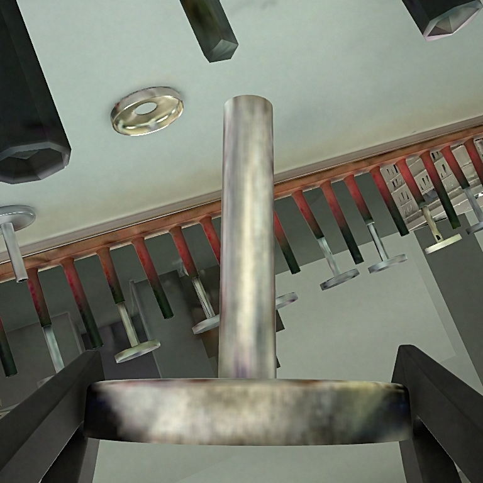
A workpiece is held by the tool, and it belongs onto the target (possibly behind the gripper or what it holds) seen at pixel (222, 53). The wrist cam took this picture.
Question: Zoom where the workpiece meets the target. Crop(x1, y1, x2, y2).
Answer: crop(100, 0, 350, 250)
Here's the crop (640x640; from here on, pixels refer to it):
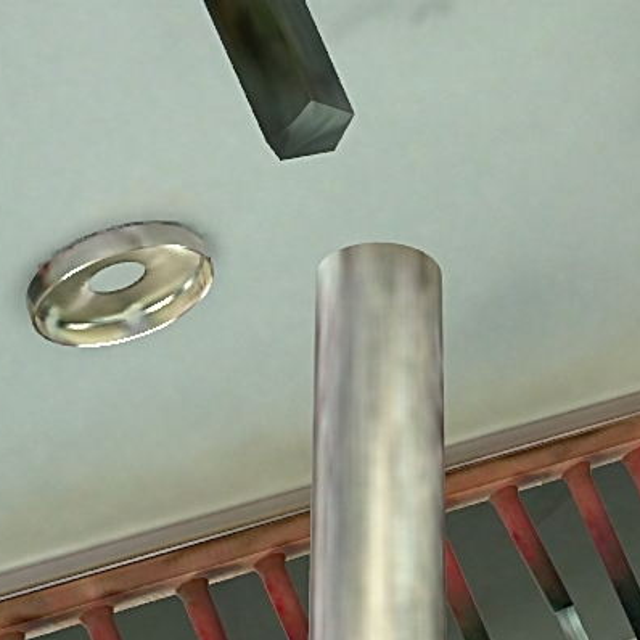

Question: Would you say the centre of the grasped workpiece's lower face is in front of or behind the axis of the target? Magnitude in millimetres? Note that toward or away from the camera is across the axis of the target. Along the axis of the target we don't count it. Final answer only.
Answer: behind, 7 mm

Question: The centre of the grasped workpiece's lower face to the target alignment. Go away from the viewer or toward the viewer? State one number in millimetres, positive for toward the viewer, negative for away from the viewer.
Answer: +7

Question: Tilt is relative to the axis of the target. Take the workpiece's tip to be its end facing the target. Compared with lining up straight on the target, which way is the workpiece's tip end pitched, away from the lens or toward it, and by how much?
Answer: Away from the lens, 11°

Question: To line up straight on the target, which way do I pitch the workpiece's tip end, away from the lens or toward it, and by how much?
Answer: Toward the lens, 11°

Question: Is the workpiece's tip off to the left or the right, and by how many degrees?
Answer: The right, 19°

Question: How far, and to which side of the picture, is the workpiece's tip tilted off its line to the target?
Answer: 19° to the right
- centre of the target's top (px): [313, 137]
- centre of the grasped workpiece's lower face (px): [378, 278]
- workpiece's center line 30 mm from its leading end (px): [377, 567]
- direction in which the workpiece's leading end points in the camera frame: [0.01, -0.95, 0.30]
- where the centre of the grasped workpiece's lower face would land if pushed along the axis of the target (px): [333, 166]
